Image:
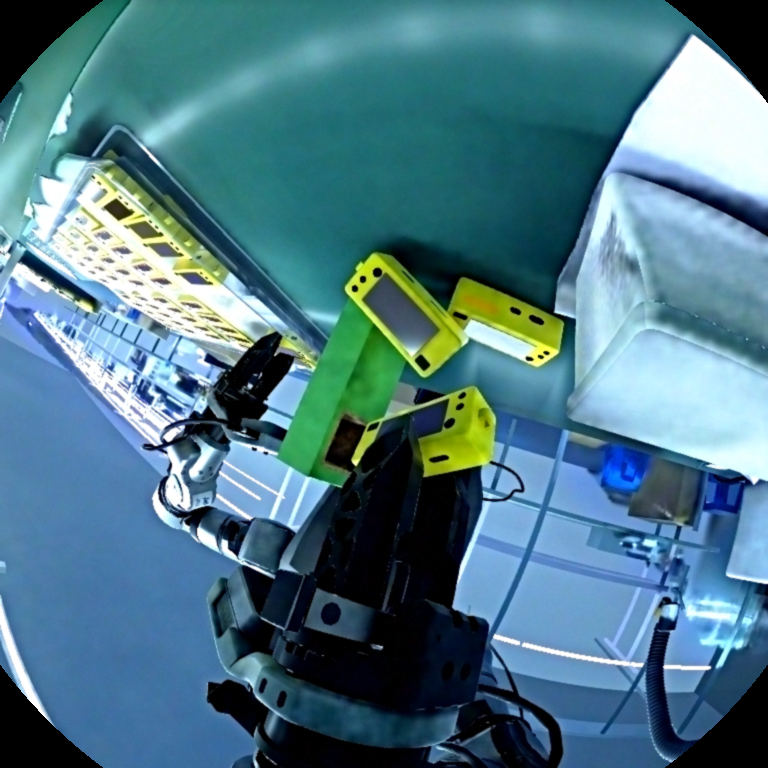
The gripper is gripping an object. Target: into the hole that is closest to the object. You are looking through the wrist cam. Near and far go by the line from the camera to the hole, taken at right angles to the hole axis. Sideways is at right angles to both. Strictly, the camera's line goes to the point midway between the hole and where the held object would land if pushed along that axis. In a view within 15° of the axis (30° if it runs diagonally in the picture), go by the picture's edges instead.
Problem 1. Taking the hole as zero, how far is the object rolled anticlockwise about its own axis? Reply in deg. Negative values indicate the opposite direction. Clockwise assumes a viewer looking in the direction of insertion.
-22
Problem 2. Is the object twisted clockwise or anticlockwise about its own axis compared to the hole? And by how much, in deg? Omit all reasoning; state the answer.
Clockwise, 22 degrees
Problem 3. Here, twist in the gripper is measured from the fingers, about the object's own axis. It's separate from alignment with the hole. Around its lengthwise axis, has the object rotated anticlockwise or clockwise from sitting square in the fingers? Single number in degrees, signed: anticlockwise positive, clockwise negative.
-5
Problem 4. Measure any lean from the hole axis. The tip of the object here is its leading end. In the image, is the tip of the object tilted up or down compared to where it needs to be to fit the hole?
down
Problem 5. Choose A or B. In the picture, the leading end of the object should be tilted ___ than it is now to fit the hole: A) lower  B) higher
B
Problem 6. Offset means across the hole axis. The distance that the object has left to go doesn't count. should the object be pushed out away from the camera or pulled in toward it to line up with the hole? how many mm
pushed out away from the camera, 4.8 mm
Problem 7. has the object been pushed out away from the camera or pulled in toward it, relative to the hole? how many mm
pulled in toward the camera, 4.8 mm
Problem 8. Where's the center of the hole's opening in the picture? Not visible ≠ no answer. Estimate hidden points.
(348, 444)
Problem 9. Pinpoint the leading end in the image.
(371, 454)
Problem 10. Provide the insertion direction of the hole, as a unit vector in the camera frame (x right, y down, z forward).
[-0.71, -0.11, 0.69]
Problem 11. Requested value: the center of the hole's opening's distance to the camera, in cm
18.1 cm
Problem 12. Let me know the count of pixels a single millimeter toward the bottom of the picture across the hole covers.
1.8
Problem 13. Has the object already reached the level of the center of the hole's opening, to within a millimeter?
No
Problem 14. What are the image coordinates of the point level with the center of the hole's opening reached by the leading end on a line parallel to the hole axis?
(342, 443)
